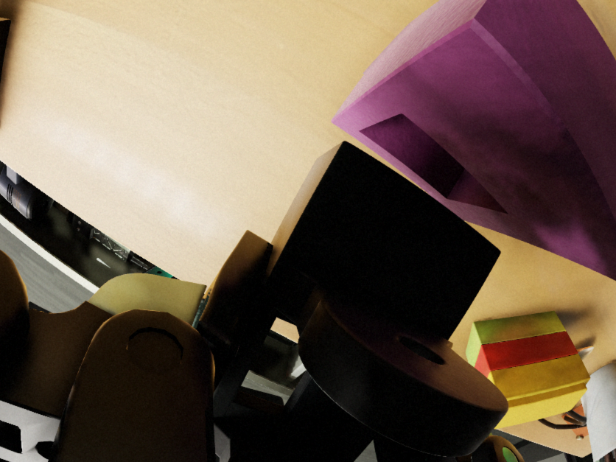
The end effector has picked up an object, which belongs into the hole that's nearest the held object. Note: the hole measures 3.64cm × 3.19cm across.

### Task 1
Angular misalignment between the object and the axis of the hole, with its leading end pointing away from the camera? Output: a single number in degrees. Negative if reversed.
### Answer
0.9
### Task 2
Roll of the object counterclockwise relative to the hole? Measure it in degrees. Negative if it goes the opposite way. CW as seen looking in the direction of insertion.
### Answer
2.0
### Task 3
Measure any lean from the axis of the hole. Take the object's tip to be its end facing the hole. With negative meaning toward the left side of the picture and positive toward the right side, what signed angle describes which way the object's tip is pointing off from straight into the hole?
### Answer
-4.0°
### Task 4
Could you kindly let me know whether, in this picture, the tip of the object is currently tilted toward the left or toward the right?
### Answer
The tip is tilted toward the left.
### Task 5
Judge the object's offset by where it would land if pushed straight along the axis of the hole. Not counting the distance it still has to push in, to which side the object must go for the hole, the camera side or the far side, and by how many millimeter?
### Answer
To the far side, 17.1 mm.
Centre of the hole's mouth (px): (429, 166)
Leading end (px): (402, 194)
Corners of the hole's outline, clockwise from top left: (358, 130), (401, 113), (509, 214), (445, 198)
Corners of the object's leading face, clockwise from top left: (317, 157), (345, 137), (504, 250), (430, 226)
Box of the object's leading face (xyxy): [317, 137, 504, 250]
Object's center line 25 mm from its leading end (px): (343, 298)
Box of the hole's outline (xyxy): [358, 113, 509, 214]
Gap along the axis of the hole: 13.7 mm
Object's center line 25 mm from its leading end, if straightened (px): (336, 294)
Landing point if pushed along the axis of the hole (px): (435, 143)
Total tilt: 4.1°
